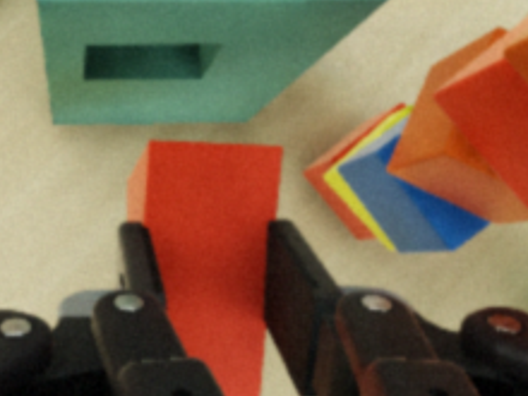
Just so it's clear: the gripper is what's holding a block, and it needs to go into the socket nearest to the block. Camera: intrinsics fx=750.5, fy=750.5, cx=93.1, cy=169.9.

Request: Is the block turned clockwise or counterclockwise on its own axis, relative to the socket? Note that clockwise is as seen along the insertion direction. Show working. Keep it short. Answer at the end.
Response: Across its leading end, its midline runs from (136, 161) to (260, 167)
Matched to the socket, that would run from (136, 164) to (262, 164)
So it's rolled about 6° clockwise
=> clockwise
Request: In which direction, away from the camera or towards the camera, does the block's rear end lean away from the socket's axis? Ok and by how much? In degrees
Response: 11° towards
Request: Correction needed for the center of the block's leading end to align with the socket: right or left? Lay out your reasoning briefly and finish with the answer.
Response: Leading end at (199, 164), socket at (148, 63)
Gap along the axis ≈ 24.8 mm
Pushed straight in, it lands at (195, 60)
Its miss has a component of 47.0 px right
Scale that way ≈ 4.25 px/mm
Offset = 47.0 / 4.25 = 11.1 mm
=> left
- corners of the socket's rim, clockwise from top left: (85, 45), (224, 43), (201, 78), (83, 80)
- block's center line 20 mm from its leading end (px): (203, 249)
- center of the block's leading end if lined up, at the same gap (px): (151, 166)
